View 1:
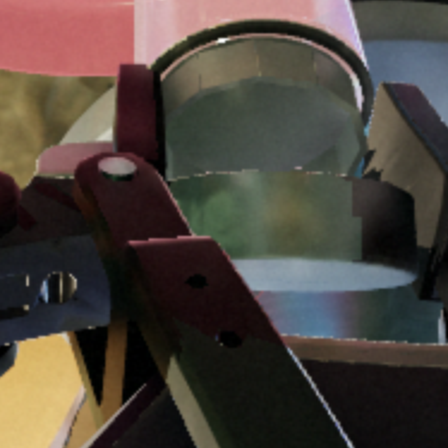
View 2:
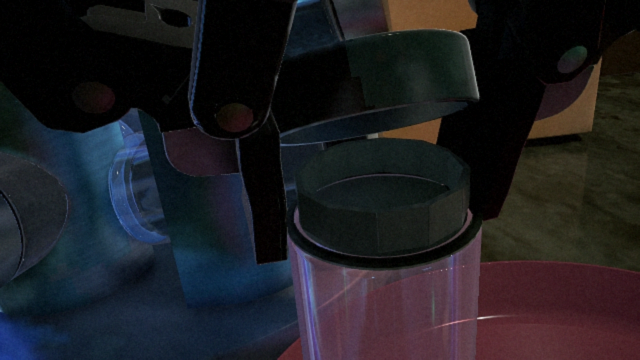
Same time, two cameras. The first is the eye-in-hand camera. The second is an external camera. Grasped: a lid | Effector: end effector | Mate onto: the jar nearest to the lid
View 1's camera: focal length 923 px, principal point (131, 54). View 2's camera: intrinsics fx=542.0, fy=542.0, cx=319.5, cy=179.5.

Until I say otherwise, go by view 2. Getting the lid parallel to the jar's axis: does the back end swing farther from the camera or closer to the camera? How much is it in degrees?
26 deg closer
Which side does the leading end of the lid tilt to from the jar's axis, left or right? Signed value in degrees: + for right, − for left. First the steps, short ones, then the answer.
Leading end at (370, 125)
10 mm back along its center line: (361, 77)
If it were straight, that would be at (368, 77)
The difference has a component of 6.9 px left
At about 5.02 px/mm, that's 6.9 / 5.02 = 1.4 mm
Its back end leans asin(1.4 / 10) = 8° that way, so its leading end points right
So: 8
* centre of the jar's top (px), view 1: (257, 153)
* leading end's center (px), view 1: (275, 199)
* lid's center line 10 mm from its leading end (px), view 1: (276, 261)
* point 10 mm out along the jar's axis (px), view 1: (263, 198)
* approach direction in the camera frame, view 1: [0.00, -0.68, 0.73]
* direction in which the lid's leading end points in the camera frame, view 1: [0.04, -0.94, 0.34]
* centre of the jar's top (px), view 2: (380, 169)
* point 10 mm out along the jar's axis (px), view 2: (378, 125)
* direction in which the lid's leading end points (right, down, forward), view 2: [0.18, 0.98, -0.02]
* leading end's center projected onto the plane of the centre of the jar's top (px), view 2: (373, 172)
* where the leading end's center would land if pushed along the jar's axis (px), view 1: (268, 150)
